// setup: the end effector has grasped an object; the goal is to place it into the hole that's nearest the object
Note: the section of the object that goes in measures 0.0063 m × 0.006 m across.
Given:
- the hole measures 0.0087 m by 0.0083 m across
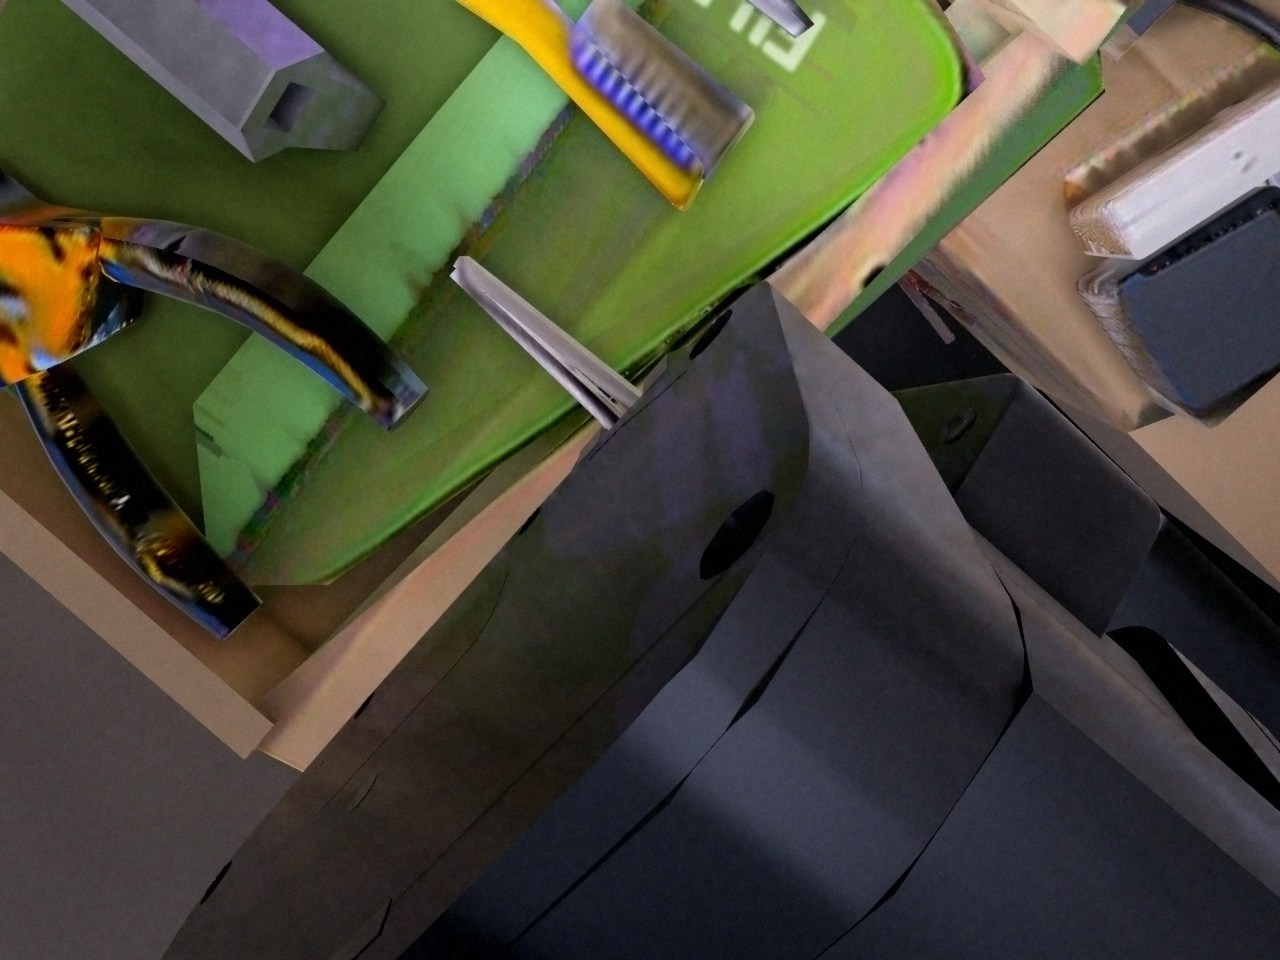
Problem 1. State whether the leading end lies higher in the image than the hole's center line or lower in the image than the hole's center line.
Lower
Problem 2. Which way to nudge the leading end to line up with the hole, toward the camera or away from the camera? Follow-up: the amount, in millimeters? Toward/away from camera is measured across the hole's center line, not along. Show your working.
Leading end at x=458, y=264, hole at x=289, y=108
Gap along the axis ≈ 34.4 mm
Pushed straight in, it lands at x=303, y=133
Its miss has a component of 27.2 px away from the camera
Scale that way ≈ 2.84 px/mm
Offset = 27.2 / 2.84 = 9.6 mm
Final answer: 9.6 mm toward
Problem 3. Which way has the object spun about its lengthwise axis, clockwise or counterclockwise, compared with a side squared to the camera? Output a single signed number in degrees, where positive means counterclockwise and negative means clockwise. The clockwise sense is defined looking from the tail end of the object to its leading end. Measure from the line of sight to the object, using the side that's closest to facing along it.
+11
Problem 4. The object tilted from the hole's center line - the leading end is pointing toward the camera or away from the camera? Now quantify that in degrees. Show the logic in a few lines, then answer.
If it were straight, the object would be seen about 76° from end-on
It's seen about 77° from end-on
Its tail end leans 77 - 76 = 1° away from the camera, so its leading end points toward the camera
Final answer: 1° toward
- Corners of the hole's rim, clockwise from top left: x=290, y=81, x=315, y=89, x=288, y=132, x=261, y=127
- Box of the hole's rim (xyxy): [261, 81, 315, 132]
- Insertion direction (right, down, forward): [-0.76, -0.64, -0.03]
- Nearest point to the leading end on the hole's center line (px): x=453, y=246
